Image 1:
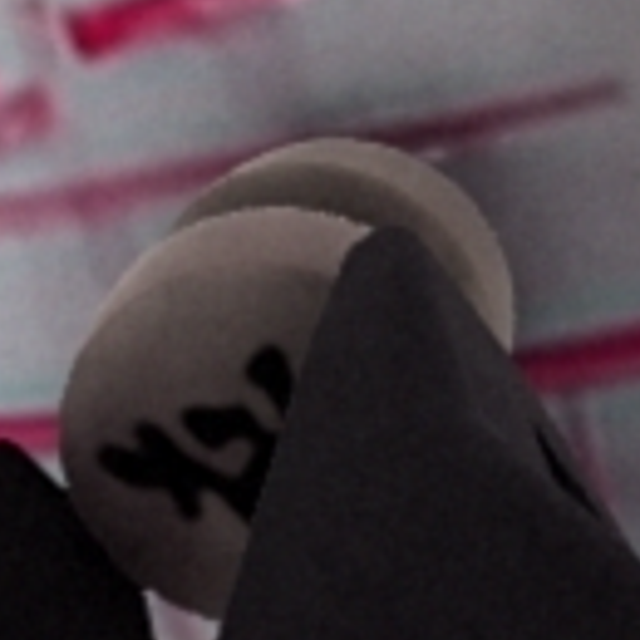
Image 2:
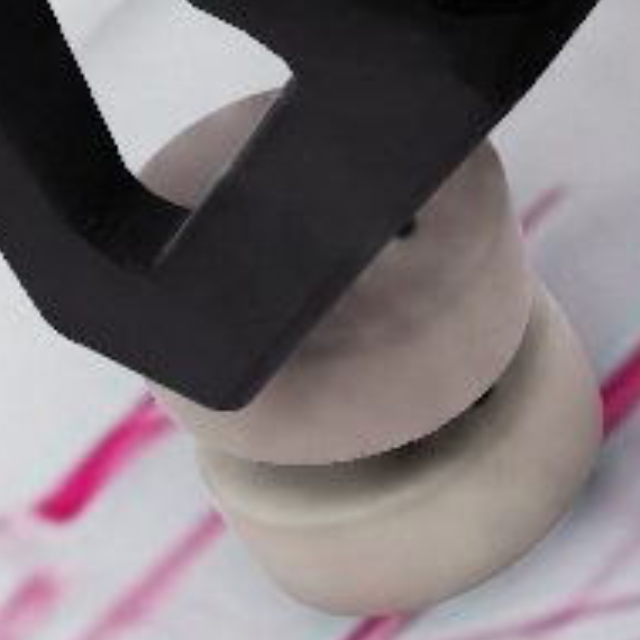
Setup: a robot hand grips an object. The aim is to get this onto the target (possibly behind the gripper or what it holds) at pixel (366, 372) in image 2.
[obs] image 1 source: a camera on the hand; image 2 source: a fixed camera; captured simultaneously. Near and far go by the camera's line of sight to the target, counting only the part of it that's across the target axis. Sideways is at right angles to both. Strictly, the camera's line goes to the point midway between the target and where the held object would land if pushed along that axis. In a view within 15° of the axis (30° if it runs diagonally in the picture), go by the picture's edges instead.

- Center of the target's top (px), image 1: (308, 346)
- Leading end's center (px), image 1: (282, 386)
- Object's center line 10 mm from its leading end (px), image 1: (265, 460)
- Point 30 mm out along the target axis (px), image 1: (148, 516)
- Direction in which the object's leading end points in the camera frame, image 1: [0.18, -0.27, 0.95]
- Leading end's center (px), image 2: (337, 325)
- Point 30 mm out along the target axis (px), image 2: (172, 53)
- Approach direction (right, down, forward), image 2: [0.35, 0.64, 0.68]
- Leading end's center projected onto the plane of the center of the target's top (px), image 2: (371, 381)
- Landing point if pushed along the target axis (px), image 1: (305, 361)
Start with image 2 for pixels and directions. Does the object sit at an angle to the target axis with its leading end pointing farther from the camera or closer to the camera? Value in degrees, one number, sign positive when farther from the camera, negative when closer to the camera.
6
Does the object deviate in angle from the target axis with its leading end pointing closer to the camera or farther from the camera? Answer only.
Farther
